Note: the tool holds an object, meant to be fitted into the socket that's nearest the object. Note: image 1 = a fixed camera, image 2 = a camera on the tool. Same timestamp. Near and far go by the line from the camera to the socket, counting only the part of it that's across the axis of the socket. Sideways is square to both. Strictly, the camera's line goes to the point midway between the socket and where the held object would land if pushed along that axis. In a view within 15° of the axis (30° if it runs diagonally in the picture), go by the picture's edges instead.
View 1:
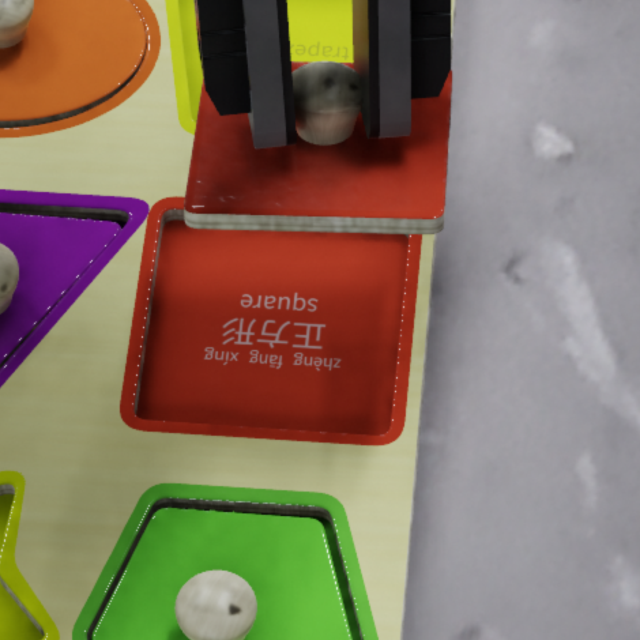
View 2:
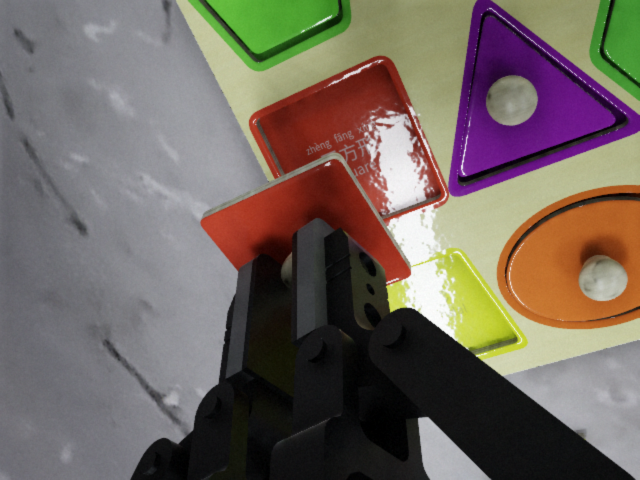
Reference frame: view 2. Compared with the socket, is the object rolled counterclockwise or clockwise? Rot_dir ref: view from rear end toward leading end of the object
counterclockwise
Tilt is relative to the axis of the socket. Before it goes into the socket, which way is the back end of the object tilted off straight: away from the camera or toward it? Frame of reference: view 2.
The back end is tilted 9° away from the camera.
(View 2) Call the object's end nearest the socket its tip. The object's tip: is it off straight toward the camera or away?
Toward, by 9°.
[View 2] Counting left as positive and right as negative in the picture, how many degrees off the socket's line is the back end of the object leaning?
-14°
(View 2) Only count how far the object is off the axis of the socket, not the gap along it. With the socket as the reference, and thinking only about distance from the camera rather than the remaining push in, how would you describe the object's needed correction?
Closer to the camera
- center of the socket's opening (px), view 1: (273, 318)
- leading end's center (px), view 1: (321, 153)
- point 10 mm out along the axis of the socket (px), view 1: (271, 286)
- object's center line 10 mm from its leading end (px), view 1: (320, 103)
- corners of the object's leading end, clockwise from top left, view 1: (206, 75), (452, 80), (444, 236), (183, 229)
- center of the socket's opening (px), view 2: (347, 158)
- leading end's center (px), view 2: (308, 241)
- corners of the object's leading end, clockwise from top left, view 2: (199, 213), (338, 149), (413, 267), (283, 317)
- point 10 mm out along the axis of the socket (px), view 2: (341, 169)
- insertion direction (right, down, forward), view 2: [0.22, -0.39, 0.89]
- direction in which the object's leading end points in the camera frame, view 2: [0.07, -0.61, 0.79]
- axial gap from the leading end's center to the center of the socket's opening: 36.6 mm
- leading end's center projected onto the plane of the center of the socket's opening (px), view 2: (335, 194)
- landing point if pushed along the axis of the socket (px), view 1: (327, 278)
